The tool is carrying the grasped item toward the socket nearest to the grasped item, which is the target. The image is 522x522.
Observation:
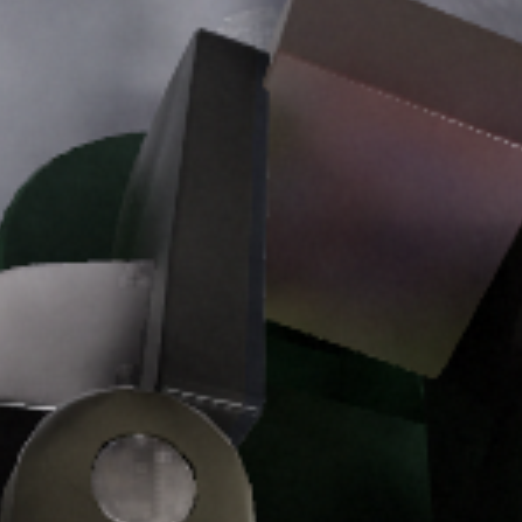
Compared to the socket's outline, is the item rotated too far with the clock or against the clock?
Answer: with
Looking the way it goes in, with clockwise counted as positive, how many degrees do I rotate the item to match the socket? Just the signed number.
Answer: -10
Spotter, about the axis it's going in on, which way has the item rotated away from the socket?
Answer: Clockwise
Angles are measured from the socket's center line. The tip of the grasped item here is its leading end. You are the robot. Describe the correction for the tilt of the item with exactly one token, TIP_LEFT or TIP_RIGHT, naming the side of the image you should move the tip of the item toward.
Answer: TIP_LEFT
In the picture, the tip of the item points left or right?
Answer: right
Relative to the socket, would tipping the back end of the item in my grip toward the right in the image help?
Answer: Yes
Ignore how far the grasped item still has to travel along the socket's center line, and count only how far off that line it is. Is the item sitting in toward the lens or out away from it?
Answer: in
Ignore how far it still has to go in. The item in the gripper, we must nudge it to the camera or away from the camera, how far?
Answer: Away from the camera, 2 mm.
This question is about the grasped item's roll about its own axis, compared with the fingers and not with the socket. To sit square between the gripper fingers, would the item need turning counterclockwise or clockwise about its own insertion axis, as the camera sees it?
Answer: Counterclockwise
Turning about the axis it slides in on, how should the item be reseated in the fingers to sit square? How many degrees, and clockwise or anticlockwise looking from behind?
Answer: 10 degrees anticlockwise
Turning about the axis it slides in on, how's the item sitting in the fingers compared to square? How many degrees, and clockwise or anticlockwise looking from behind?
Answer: 10 degrees clockwise
